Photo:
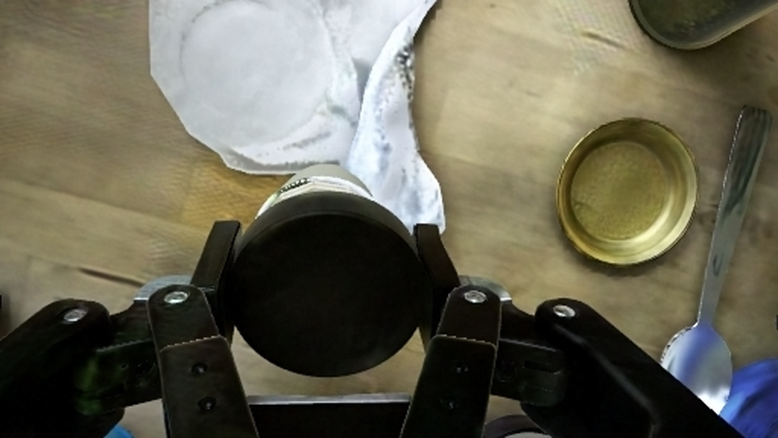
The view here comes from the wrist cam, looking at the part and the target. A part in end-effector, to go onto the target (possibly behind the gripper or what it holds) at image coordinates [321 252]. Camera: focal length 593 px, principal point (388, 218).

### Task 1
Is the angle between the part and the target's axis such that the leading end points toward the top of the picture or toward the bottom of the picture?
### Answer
up
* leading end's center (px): (328, 274)
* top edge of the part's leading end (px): (327, 188)
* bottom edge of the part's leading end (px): (329, 350)
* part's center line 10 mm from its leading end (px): (328, 294)
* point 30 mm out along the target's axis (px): (321, 273)
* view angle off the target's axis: 11°
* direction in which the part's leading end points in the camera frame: [-0.09, -0.43, 0.90]
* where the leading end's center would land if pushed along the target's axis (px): (327, 253)
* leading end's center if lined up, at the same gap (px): (320, 273)
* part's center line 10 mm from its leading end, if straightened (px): (328, 283)
